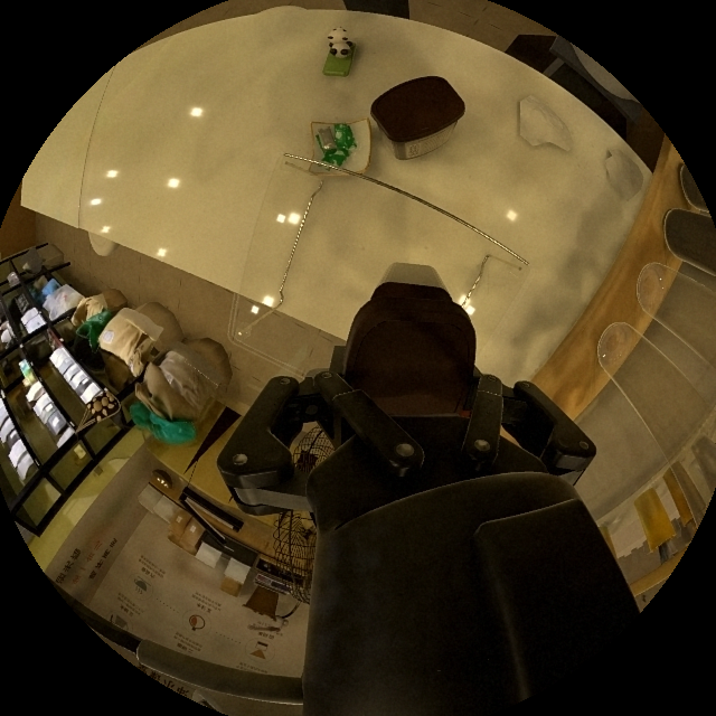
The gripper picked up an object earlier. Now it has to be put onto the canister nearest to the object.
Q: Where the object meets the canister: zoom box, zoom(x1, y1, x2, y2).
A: zoom(300, 230, 560, 490)
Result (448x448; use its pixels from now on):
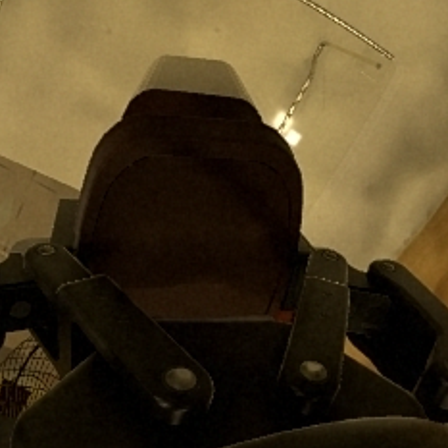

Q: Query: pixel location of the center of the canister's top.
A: x=184, y=203

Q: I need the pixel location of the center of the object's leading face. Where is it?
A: x=181, y=261

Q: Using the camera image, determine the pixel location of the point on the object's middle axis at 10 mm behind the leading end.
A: x=185, y=280

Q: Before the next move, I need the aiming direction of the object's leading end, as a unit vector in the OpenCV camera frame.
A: [0.01, -0.53, 0.85]

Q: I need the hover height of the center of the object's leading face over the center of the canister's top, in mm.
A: 43.3 mm

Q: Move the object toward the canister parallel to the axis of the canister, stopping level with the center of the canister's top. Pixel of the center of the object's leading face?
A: x=184, y=202

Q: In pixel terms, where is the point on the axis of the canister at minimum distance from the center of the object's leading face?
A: x=180, y=262

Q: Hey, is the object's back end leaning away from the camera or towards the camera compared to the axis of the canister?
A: Away
